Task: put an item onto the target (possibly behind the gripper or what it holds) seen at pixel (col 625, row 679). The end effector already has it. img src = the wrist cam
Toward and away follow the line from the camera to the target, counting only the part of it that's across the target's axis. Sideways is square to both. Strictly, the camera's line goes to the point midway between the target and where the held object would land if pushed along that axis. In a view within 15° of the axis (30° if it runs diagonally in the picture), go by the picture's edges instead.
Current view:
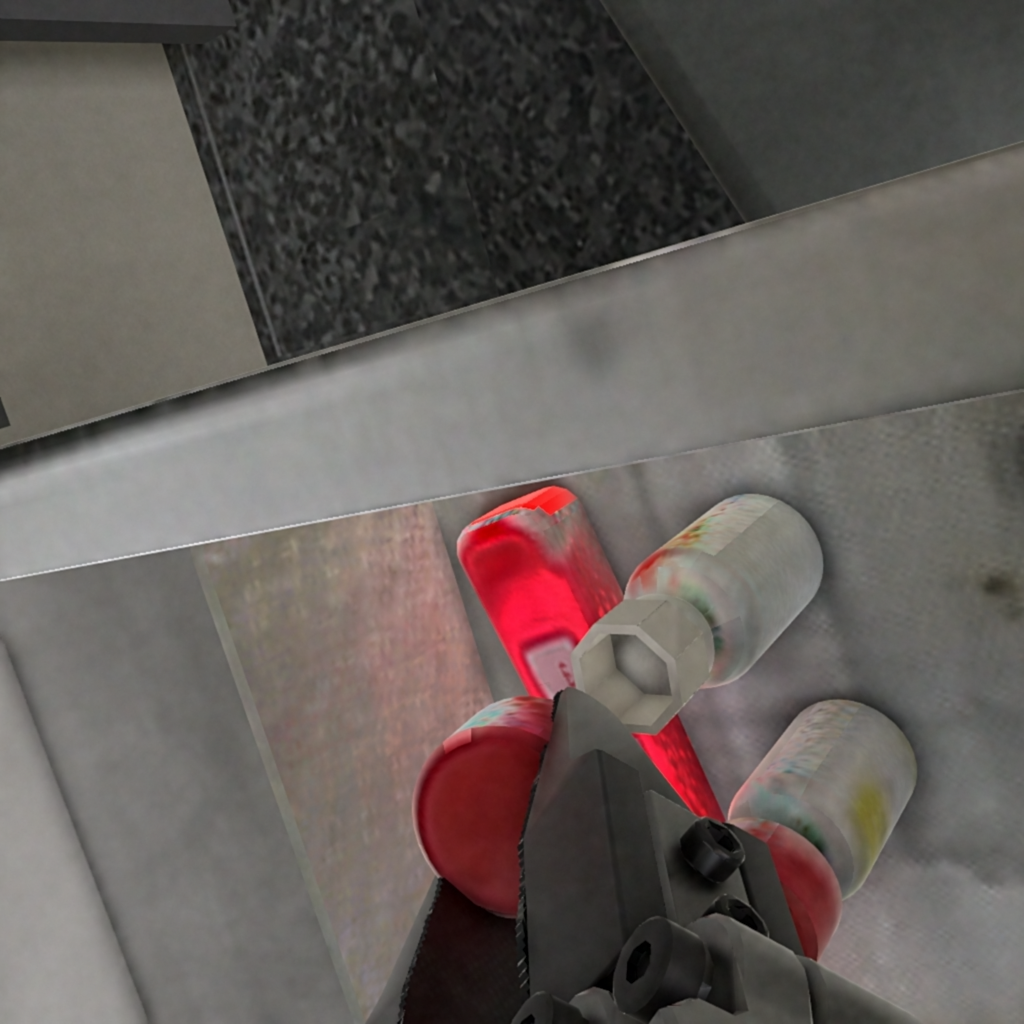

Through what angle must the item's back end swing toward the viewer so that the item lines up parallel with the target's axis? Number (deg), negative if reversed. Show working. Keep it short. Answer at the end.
If it were straight, the item would be seen about 43° from end-on
It's seen about 28° from end-on
Its back end leans 43 - 28 = 15° toward the viewer, so its leading end points away from the viewer
Final answer: -15
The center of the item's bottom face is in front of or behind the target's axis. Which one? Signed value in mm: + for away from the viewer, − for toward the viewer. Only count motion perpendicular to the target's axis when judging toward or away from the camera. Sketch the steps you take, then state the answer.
Leading end at (537, 785), target at (625, 679)
Gap along the axis ≈ 28.4 mm
Pushed straight on, it lands at (638, 688)
Its miss has a component of 3.2 px toward the viewer
Scale that way ≈ 5.67 px/mm
Offset = 3.2 / 5.67 = 0.6 mm
Final answer: -0.6
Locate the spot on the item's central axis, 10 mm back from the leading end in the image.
(511, 816)
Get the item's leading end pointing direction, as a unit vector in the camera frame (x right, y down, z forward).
[0.32, -0.15, 0.93]
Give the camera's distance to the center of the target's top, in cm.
17.3 cm
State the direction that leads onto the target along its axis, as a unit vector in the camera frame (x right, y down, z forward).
[0.52, -0.30, 0.80]
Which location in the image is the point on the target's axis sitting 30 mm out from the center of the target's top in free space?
(516, 780)
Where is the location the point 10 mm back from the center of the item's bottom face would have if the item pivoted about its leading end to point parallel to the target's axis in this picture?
(494, 826)
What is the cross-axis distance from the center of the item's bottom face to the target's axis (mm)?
2.2
